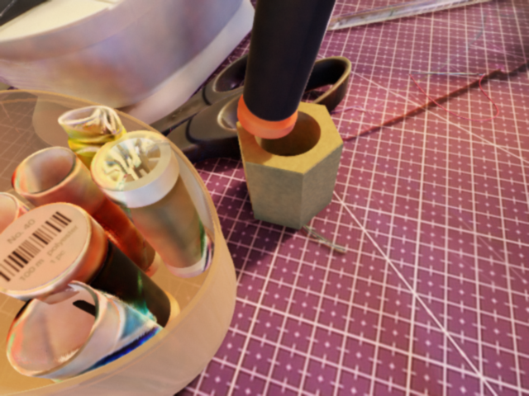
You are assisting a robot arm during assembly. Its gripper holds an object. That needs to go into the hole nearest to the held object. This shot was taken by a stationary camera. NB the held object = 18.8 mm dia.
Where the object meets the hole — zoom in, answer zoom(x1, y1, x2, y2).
zoom(110, 0, 360, 250)
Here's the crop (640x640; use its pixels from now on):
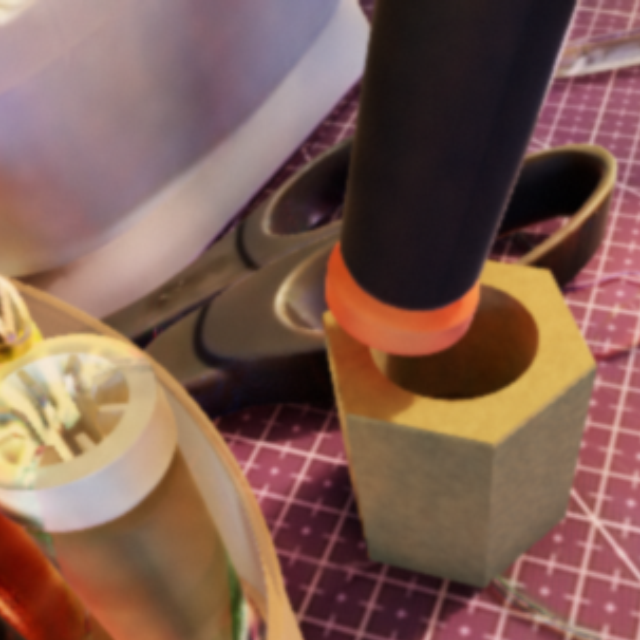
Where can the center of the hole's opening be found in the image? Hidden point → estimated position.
(453, 337)
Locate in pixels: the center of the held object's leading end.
(399, 299)
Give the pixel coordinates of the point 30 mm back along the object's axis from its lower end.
(458, 66)
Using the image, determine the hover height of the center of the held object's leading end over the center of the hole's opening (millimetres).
7 mm
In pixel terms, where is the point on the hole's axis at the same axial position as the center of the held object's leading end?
(453, 297)
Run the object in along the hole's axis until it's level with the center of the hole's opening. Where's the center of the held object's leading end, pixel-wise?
(402, 338)
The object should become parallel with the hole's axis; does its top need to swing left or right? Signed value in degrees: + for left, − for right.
+14
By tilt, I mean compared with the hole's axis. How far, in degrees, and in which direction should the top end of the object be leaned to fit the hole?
14° to the left
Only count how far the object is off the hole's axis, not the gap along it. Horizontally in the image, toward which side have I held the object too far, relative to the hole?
The left.
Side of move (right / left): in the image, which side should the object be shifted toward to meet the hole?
Right
